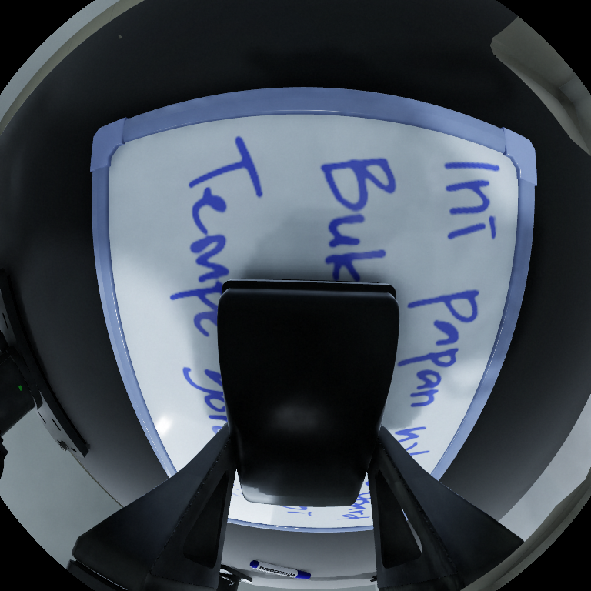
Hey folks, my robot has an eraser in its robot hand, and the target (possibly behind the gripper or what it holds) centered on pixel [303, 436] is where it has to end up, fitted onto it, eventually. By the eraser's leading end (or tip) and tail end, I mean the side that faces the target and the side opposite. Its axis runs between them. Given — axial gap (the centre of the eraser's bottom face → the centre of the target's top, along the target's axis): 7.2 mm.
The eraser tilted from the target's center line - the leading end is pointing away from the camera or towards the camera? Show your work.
Leading end at [304, 413]
20 mm back along its center line: [302, 447]
If it were straight, that would be at [301, 450]
The difference has a component of 2.7 px towards the camera
At about 1.65 px/mm, that's 2.7 / 1.65 = 1.6 mm
Its tail end leans asin(1.6 / 20) = 5° that way, so its leading end points away from the camera
So: away
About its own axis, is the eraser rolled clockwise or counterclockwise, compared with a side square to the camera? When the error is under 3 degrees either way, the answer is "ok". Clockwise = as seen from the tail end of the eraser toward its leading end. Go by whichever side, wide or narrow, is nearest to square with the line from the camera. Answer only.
ok
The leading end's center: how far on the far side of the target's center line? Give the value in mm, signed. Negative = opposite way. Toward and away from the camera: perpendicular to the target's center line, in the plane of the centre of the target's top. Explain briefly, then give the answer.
Leading end at [304, 413], target at [303, 436]
Gap along the axis ≈ 7.2 mm
Pushed straight on, it lands at [304, 401]
Its miss has a component of 35.1 px towards the camera
Scale that way ≈ 1.45 px/mm
Offset = 35.1 / 1.45 = 24.2 mm
So: -24.2
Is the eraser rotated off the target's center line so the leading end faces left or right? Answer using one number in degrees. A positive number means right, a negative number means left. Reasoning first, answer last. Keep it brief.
Leading end at [304, 413]
20 mm back along its center line: [302, 447]
If it were straight, that would be at [301, 450]
The difference has a component of 1.1 px right
At about 2.89 px/mm, that's 1.1 / 2.89 = 0.4 mm
Its tail end leans asin(0.4 / 20) = 1° that way, so its leading end points left
So: -1
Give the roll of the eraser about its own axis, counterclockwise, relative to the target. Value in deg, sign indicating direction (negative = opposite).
1
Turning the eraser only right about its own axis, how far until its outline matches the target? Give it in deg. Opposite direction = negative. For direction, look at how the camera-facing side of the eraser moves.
1
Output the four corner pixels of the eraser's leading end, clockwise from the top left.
[230, 278], [387, 282], [350, 484], [250, 480]
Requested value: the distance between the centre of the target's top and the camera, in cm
12.7 cm
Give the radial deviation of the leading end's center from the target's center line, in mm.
24.3
